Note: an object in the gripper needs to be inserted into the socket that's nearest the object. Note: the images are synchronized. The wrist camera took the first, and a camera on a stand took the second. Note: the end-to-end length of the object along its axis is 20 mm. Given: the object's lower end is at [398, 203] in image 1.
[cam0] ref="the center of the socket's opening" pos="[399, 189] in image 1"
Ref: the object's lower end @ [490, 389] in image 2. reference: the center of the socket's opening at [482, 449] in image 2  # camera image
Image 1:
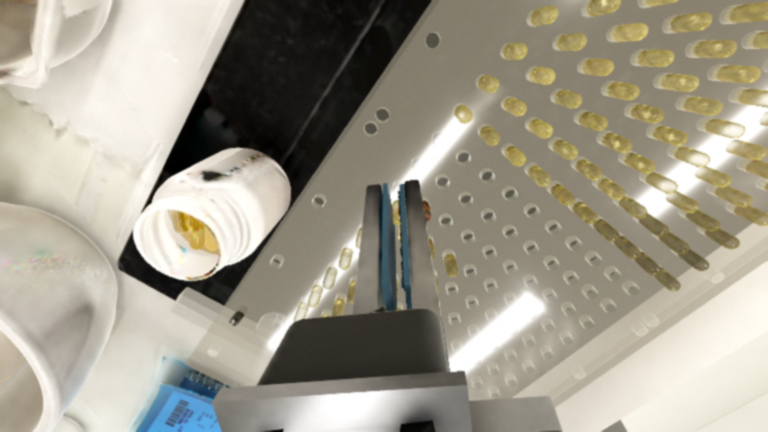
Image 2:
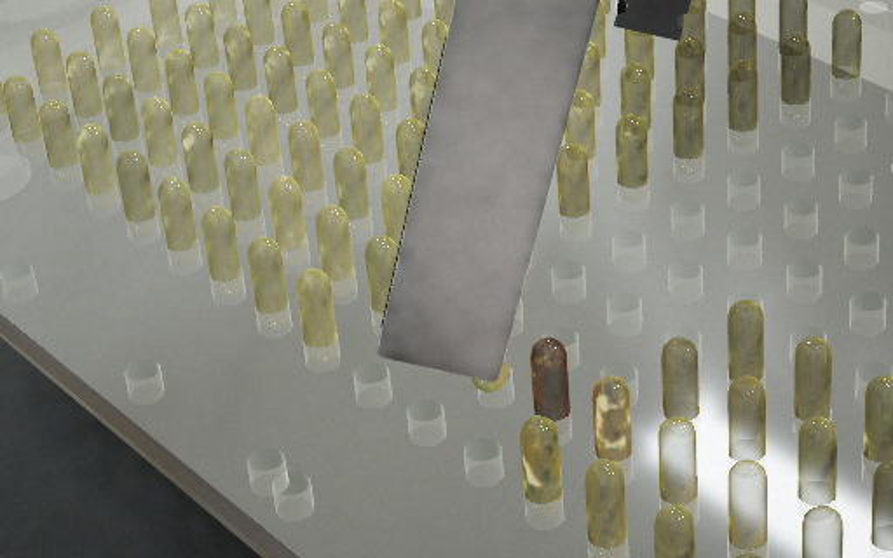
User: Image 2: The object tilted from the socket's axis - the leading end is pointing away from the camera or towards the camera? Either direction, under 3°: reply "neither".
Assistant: neither
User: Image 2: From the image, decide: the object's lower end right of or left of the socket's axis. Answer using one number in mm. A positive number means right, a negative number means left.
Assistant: 2
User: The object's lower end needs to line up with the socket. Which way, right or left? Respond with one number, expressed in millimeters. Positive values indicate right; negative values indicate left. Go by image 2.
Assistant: -2
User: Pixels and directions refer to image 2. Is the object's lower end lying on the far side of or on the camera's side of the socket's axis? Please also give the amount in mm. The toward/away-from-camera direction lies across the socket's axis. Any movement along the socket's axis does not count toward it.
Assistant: Camera's side, 1 mm
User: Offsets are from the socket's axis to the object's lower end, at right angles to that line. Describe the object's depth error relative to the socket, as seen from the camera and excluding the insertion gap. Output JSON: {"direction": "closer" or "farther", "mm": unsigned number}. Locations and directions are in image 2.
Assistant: {"direction": "closer", "mm": 1}
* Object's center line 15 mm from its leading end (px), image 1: [397, 216]
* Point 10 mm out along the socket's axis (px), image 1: [398, 196]
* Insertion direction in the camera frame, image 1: [0.05, -0.42, 0.91]
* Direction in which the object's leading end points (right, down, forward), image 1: [0.05, -0.40, 0.92]
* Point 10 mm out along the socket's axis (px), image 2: [478, 401]
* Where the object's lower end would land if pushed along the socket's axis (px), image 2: [496, 451]
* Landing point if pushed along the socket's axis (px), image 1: [398, 193]
